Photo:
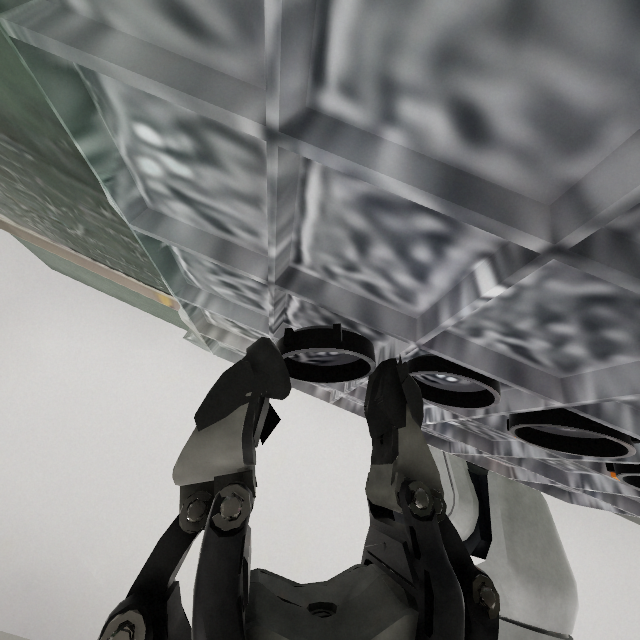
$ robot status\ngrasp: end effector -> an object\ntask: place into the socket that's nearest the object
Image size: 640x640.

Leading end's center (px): (324, 346)
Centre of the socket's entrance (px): (329, 339)
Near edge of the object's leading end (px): (332, 323)
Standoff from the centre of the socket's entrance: 9.2 mm
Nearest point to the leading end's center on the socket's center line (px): (323, 354)
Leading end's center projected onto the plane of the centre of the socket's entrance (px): (330, 330)
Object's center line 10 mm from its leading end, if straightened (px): (317, 364)
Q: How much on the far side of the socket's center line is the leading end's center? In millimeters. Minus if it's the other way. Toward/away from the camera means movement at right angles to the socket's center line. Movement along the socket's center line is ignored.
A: -10.8
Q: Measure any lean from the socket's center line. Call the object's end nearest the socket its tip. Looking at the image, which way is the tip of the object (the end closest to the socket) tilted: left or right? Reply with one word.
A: left
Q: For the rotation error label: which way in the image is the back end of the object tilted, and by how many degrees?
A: Right, 18°
